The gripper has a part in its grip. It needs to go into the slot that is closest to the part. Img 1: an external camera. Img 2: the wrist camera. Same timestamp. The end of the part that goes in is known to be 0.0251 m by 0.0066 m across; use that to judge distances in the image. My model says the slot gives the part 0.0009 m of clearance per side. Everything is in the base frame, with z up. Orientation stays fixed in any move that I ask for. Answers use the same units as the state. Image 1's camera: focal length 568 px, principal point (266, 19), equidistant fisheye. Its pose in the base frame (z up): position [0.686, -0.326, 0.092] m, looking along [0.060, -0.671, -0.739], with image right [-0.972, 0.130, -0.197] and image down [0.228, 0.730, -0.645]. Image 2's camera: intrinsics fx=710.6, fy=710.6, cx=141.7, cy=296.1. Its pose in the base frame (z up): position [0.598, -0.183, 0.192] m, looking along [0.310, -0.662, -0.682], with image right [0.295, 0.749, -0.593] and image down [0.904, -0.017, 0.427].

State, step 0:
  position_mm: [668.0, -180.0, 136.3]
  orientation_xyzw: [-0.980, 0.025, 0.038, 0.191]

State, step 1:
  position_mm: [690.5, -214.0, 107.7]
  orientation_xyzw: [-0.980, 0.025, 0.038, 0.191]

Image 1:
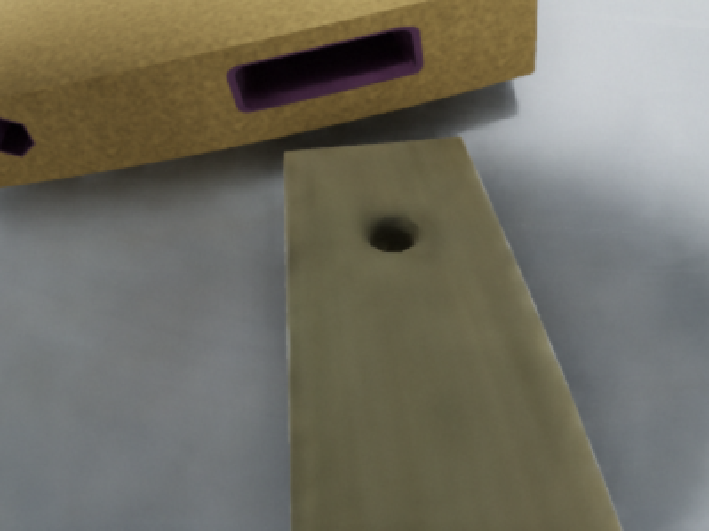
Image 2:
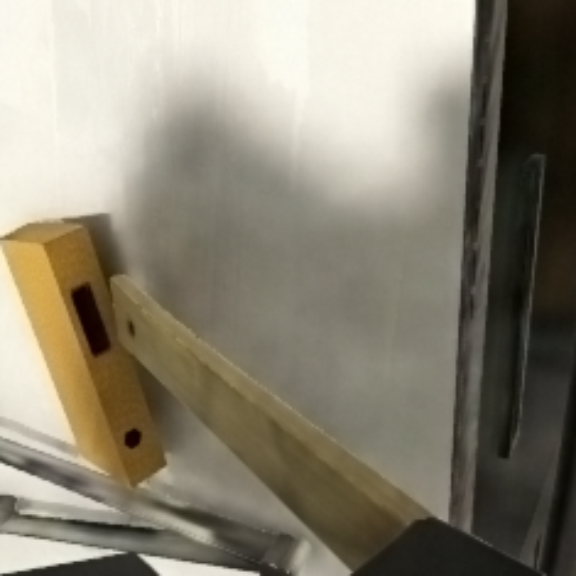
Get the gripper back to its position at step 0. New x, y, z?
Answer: [668.0, -180.0, 136.3]
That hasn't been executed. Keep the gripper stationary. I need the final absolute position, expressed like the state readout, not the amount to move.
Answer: [690.5, -214.0, 107.7]
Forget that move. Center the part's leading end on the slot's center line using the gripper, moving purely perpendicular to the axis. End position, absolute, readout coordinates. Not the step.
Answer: [694.0, -216.3, 115.0]
